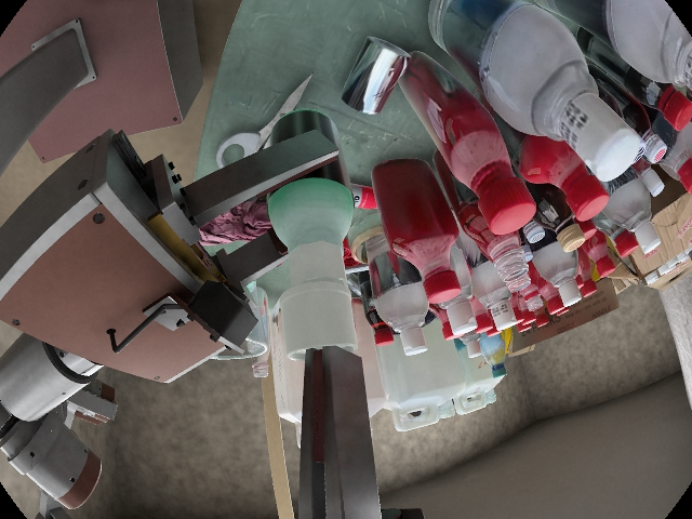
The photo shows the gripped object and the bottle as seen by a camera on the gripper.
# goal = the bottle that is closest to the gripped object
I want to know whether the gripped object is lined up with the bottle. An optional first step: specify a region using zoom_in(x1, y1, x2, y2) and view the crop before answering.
zoom_in(230, 240, 360, 370)
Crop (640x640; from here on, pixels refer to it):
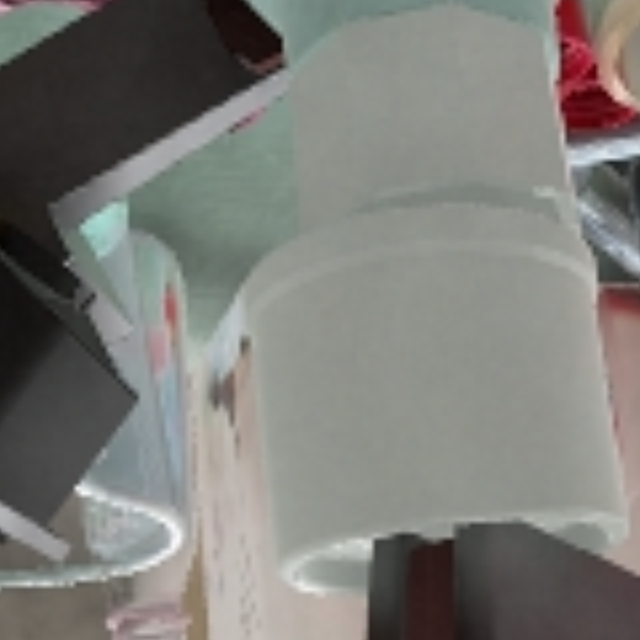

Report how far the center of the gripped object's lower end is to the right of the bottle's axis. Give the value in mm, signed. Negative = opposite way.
-3

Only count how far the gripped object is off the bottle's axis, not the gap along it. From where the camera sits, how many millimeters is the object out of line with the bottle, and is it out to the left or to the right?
3 mm, to the left
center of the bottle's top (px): (443, 241)
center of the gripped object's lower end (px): (417, 273)
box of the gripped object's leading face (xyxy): [240, 192, 591, 338]
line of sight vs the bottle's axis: 65°
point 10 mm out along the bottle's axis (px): (457, 345)
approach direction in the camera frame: [-0.15, -0.85, 0.50]
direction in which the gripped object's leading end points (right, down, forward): [-0.16, -0.85, 0.50]
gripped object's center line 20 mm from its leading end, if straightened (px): (443, 492)
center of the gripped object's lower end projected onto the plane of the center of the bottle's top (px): (413, 244)
